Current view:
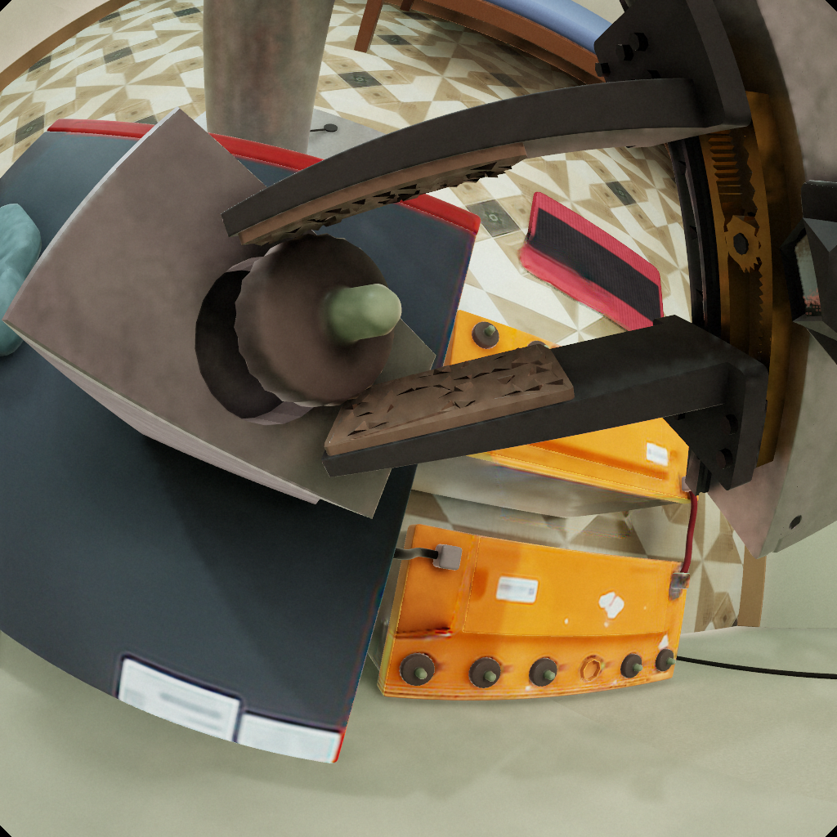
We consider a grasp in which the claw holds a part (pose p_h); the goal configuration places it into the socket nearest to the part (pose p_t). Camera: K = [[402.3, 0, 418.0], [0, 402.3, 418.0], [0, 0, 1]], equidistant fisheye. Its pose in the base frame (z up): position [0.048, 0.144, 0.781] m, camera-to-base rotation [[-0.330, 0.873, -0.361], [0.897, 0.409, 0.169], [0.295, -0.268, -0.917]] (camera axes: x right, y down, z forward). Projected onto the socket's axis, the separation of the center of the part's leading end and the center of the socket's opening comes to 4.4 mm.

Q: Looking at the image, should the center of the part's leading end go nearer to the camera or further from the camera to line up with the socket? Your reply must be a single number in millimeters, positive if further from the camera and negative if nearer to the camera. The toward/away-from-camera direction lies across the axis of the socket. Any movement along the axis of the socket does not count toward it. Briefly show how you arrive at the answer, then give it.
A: Leading end at [308, 322], socket at [275, 339]
Gap along the axis ≈ 4.4 mm
Pushed straight in, it lands at [297, 324]
Its miss has a component of 23.8 px further from the camera
Scale that way ≈ 3.87 px/mm
Offset = 23.8 / 3.87 = 6.1 mm
Answer: -6.1
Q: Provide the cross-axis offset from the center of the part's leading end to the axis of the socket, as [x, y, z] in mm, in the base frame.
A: [6.1, -2.3, 1.3]
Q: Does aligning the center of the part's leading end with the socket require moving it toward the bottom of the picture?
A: yes
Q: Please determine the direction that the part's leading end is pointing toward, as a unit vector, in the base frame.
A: [-0.04, -0.61, -0.79]
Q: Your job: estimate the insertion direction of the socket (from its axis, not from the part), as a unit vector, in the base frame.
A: [-0.06, -0.61, -0.79]
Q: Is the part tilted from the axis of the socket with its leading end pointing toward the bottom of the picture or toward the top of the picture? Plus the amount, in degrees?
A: 1° down
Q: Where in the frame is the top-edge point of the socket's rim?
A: [265, 255]
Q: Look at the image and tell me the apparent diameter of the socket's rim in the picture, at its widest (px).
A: 170
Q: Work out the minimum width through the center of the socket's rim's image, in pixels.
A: 146
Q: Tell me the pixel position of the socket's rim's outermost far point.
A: [340, 328]
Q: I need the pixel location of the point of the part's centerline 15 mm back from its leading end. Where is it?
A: [353, 314]
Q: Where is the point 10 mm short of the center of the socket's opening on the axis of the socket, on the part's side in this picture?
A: [300, 336]
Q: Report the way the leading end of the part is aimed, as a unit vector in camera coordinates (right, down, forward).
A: [-0.76, -0.07, 0.64]
